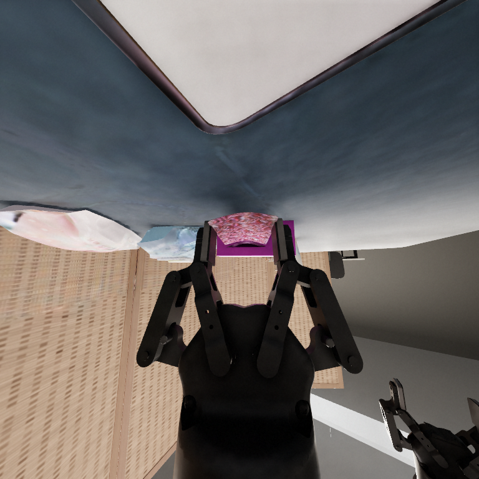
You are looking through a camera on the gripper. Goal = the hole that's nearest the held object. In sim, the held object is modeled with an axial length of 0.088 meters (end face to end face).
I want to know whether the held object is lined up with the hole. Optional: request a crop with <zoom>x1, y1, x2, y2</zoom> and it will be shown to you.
<zoom>190, 170, 290, 270</zoom>
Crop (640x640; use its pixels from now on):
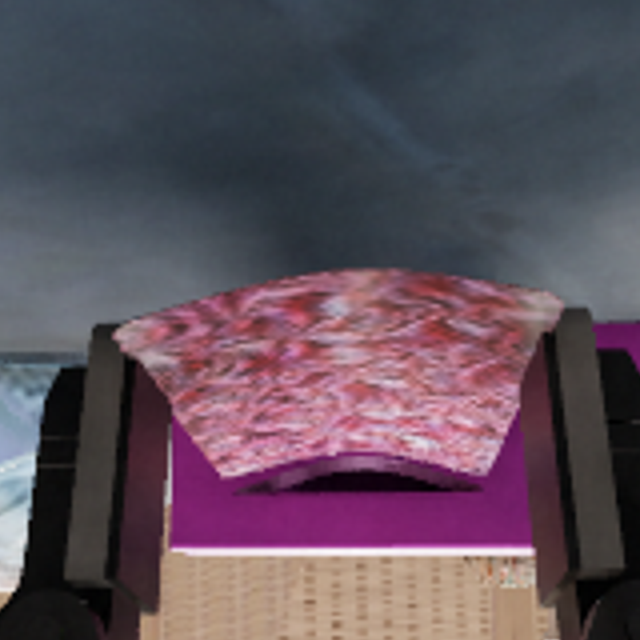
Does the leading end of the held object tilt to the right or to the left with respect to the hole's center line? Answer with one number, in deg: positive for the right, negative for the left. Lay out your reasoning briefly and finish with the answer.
Leading end at (354, 464)
50 mm back along its center line: (345, 390)
If it were straight, that would be at (347, 419)
The difference has a component of 2.2 px to the left
At about 6.23 px/mm, that's 2.2 / 6.23 = 0.4 mm
Its tail end leans asin(0.4 / 50) = 0° that way
Final answer: 0
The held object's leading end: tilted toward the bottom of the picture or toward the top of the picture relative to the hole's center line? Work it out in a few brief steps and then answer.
Leading end at (354, 464)
50 mm back along its center line: (345, 390)
If it were straight, that would be at (347, 419)
The difference has a component of 29.5 px toward the top of the picture
At about 6.1 px/mm, that's 29.5 / 6.1 = 4.8 mm
Its tail end leans asin(4.8 / 50) = 6° that way, so its leading end points toward the bottom of the picture
Final answer: Down
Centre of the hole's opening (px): (357, 474)
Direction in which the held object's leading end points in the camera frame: [0.07, 0.26, 0.96]
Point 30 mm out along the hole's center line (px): (354, 454)
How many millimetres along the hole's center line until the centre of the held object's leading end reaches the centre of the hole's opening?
Unclear from nearly end-on: about 10 to 33 mm. A look from the side would help.
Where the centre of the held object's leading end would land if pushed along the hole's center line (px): (355, 475)
